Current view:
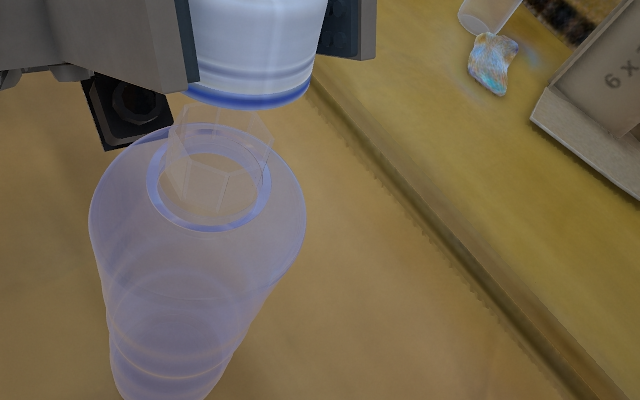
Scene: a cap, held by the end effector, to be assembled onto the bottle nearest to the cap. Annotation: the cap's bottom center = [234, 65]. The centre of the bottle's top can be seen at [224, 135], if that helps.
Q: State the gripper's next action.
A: Swing the cap's back end 6.4° right and 8.4° to the near side, pivoting on its bottom. Move the cap 1 mm right and 3 mm to the far side. Then guide it straight on.

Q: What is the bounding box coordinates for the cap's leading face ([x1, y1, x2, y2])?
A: [153, 28, 309, 111]

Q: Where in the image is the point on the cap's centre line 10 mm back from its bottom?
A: [239, 21]

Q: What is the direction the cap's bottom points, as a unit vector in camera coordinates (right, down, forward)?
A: [-0.23, 0.68, 0.69]

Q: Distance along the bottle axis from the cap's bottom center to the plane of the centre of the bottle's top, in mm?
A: 26 mm

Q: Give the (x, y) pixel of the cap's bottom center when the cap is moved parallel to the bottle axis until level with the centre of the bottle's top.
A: [217, 142]
